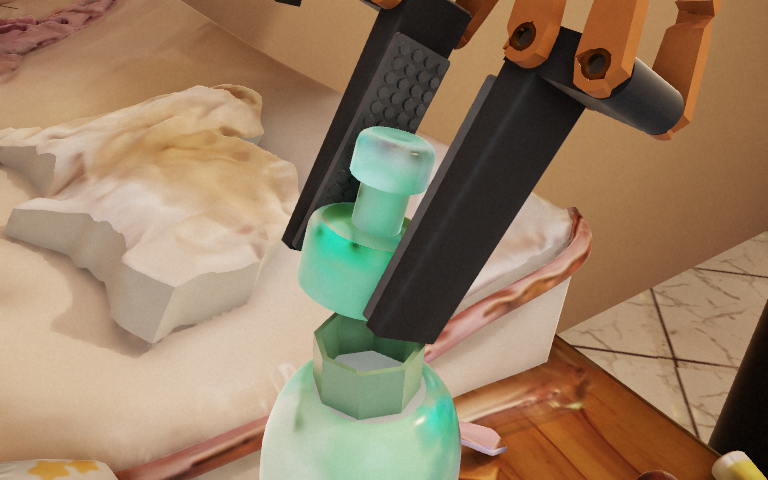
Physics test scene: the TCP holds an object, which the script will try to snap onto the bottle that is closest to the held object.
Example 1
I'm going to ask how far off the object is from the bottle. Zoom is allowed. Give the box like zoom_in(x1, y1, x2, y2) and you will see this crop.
zoom_in(150, 70, 500, 420)
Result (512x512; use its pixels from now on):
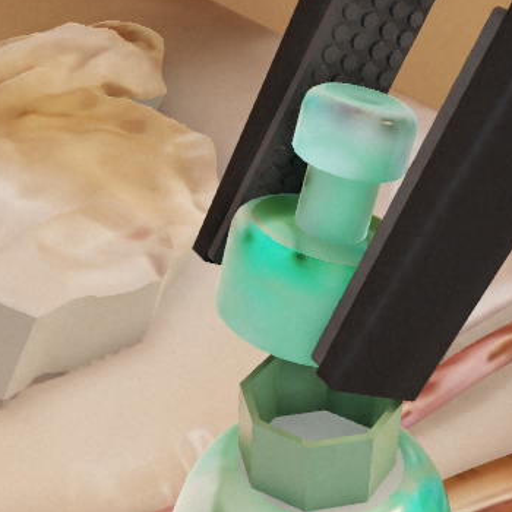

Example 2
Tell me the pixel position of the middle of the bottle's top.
(320, 393)

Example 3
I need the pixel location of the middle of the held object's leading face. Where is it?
(305, 318)

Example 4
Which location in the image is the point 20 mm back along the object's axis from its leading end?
(332, 219)

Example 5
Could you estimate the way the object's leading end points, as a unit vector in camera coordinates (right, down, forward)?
[-0.25, 0.89, 0.39]

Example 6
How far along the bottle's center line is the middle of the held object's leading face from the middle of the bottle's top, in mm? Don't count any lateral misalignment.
5.9 mm

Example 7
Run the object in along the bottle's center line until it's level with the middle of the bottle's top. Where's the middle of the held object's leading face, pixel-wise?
(304, 345)

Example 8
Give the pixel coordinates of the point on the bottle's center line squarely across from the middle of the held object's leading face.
(322, 365)

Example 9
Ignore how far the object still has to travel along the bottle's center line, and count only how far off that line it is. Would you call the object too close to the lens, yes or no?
No

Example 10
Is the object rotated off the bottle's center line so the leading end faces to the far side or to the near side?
Near side

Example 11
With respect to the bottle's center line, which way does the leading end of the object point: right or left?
Left

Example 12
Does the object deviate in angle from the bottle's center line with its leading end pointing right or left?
Left

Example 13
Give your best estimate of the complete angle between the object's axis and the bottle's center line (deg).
13
